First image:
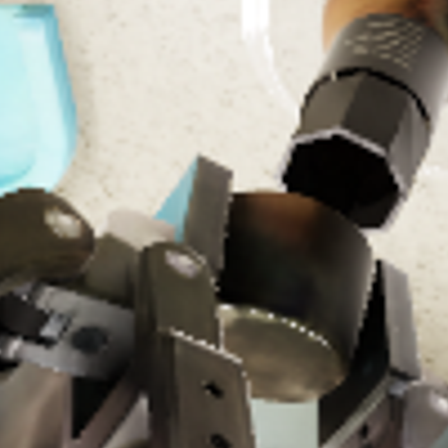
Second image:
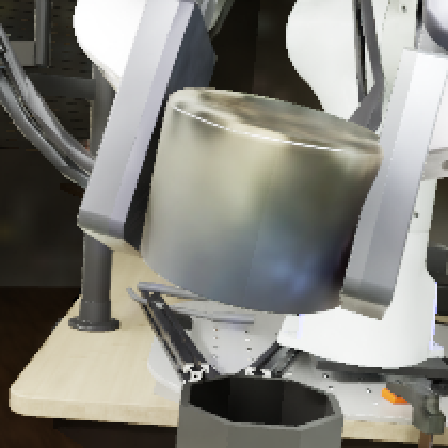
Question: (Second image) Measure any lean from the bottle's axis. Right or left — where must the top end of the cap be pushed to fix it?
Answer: It must be pushed to the left.
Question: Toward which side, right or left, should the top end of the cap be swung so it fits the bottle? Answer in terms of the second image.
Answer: left
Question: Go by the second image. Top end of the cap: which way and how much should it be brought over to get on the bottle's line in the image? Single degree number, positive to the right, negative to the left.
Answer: -7°
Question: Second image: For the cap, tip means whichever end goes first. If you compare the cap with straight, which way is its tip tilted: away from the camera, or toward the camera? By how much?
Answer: Away from the camera, 11 degrees
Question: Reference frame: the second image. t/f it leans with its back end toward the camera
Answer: true
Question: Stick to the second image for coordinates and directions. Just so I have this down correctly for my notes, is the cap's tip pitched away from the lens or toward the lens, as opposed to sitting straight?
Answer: Away
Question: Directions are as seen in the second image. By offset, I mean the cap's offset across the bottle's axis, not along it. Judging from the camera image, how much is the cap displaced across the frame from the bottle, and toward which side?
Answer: 4.3 mm toward the left
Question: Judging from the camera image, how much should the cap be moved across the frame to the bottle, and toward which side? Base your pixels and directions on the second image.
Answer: 4.3 mm toward the right
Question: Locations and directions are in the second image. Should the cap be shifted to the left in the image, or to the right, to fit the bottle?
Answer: It should be shifted to the right.
